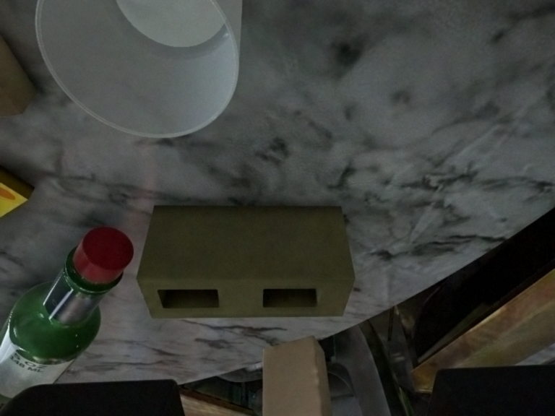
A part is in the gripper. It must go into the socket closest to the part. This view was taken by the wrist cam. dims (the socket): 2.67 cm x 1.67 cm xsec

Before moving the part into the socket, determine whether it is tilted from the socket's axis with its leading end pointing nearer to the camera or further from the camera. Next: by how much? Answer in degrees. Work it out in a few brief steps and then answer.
Leading end at (293, 349)
20 mm back along its center line: (296, 392)
If it were straight, that would be at (296, 395)
The difference has a component of 2.7 px nearer to the camera
At about 0.79 px/mm, that's 2.7 / 0.79 = 3.4 mm
Its rear end leans asin(3.4 / 20) = 10° that way, so its leading end points further from the camera
=> 10° further
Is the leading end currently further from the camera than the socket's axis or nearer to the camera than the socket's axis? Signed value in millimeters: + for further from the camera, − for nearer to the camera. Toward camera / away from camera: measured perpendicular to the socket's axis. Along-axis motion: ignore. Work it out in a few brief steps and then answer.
Leading end at (293, 349), socket at (291, 298)
Gap along the axis ≈ 18.3 mm
Pushed straight in, it lands at (291, 313)
Its miss has a component of 15.3 px further from the camera
Scale that way ≈ 1.04 px/mm
Offset = 15.3 / 1.04 = 14.7 mm
=> +14.7
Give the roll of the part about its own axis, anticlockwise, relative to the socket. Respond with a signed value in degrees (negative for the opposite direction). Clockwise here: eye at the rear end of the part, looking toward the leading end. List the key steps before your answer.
Across its leading end, its midline runs from (269, 356) to (319, 343)
Matched to the socket, that would run from (266, 349) to (320, 349)
So it's rolled about 25° anticlockwise
=> +25
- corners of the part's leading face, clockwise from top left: (262, 348), (313, 334), (324, 351), (275, 364)
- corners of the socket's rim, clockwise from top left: (263, 288), (322, 288), (317, 306), (262, 307)
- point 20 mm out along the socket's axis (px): (294, 339)
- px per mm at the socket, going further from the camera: 1.1
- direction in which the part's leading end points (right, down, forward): [-0.02, -0.61, 0.80]
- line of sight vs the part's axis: 57°
